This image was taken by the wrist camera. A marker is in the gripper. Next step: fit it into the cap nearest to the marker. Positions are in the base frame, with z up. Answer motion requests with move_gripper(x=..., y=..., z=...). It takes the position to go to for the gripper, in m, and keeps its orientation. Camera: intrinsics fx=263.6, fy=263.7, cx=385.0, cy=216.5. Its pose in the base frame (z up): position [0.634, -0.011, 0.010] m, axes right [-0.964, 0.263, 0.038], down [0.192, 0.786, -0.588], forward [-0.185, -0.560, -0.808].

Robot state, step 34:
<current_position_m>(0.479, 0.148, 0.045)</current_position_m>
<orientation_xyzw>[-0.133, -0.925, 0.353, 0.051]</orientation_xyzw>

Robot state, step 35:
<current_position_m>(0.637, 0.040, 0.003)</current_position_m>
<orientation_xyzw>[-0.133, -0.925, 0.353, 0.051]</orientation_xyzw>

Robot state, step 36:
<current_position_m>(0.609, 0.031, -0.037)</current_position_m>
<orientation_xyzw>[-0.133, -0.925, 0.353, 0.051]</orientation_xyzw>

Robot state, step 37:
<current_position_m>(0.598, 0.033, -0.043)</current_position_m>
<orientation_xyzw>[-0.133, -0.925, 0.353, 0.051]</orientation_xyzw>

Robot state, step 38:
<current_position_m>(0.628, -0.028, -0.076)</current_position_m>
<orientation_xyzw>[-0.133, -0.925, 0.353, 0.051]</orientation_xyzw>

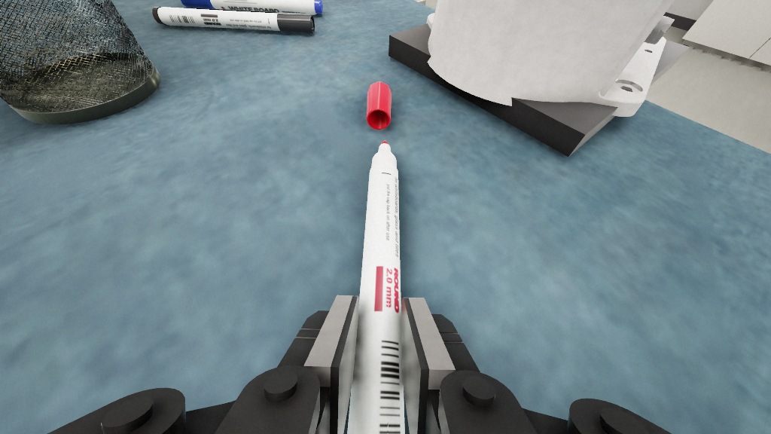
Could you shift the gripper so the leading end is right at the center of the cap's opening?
move_gripper(x=0.625, y=-0.054, z=-0.080)

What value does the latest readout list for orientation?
[-0.133, -0.925, 0.353, 0.051]

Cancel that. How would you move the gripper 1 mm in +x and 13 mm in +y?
move_gripper(x=0.629, y=-0.015, z=-0.076)
